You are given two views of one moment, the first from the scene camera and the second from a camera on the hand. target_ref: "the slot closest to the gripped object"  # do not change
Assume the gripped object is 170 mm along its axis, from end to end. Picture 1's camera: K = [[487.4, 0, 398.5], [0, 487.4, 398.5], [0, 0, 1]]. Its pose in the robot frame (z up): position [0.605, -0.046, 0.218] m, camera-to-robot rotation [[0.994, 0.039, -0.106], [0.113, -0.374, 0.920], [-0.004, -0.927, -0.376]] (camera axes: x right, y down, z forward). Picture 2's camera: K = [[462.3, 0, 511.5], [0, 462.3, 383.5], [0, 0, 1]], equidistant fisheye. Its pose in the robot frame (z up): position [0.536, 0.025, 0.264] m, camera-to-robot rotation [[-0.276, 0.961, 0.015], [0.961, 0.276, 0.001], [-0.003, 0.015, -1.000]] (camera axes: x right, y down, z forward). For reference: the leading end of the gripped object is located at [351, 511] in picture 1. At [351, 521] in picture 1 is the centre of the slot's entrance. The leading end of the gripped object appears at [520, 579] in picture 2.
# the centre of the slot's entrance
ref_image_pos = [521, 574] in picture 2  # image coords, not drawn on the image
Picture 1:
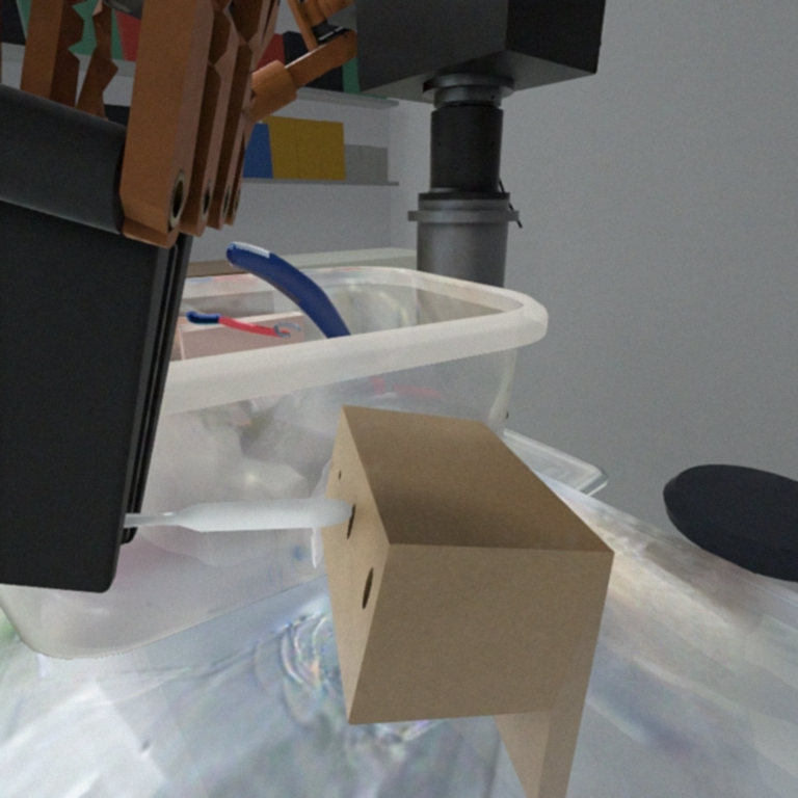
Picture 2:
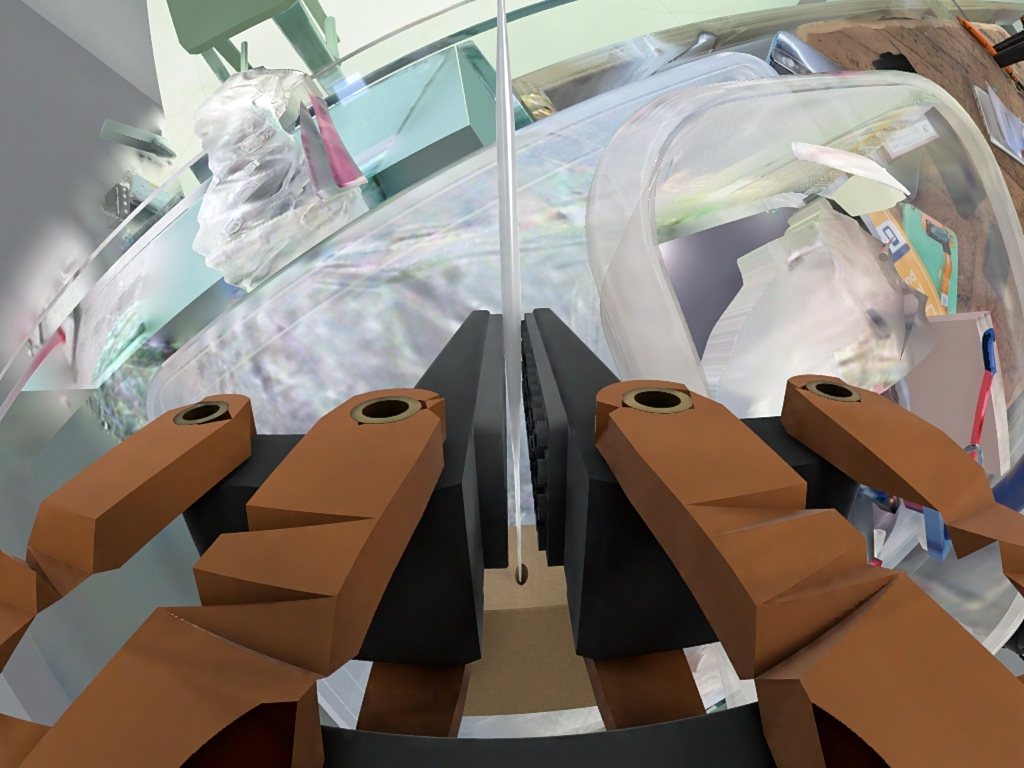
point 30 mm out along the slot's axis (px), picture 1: [205, 514]
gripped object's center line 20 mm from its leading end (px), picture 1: [255, 515]
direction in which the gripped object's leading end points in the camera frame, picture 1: [0.98, 0.01, 0.22]
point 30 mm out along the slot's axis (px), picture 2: [515, 470]
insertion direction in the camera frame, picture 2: [0.06, 0.97, 0.24]
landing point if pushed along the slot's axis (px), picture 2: [520, 580]
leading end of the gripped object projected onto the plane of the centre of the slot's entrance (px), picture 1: [353, 511]
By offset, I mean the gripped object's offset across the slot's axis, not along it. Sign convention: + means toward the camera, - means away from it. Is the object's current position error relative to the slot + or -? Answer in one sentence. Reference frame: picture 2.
The error is +.
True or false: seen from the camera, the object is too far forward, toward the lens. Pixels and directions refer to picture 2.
True
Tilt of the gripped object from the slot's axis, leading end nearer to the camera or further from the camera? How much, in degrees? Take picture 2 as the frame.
7 degrees nearer
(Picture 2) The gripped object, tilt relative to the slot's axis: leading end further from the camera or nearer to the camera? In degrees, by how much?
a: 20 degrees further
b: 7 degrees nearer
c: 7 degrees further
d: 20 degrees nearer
b
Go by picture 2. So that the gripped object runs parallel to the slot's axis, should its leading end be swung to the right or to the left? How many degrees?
1 degree right
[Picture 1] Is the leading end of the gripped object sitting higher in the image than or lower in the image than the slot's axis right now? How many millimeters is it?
2.2 mm higher
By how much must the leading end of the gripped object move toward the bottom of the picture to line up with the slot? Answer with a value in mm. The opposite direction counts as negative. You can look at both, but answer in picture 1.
2.2
